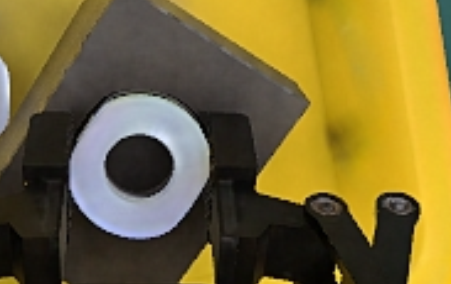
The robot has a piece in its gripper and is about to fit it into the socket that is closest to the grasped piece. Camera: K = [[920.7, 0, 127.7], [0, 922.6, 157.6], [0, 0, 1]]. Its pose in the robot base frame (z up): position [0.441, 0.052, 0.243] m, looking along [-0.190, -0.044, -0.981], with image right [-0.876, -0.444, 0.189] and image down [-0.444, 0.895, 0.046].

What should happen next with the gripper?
Tilt the piece's tail end 8 deg further from the camera, pivoting on its leading end. Shift the piece 2 mm further from the camera. Then guide it straight in.
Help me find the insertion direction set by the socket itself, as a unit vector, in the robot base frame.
[0.00, -0.34, -0.94]
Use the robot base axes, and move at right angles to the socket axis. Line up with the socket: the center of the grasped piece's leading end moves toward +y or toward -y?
+y
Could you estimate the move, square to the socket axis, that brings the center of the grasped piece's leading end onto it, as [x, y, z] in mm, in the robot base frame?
[-1.0, 1.7, -0.6]
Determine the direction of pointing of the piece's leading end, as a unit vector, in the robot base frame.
[-0.09, -0.24, -0.97]
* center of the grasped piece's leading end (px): [138, 157]
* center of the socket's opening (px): [138, 161]
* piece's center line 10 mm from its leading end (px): [139, 169]
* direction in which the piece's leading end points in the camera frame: [0.00, -0.22, 0.98]
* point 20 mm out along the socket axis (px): [142, 200]
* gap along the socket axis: 4 mm
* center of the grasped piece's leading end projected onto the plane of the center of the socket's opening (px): [138, 151]
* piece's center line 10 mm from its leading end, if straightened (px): [140, 176]
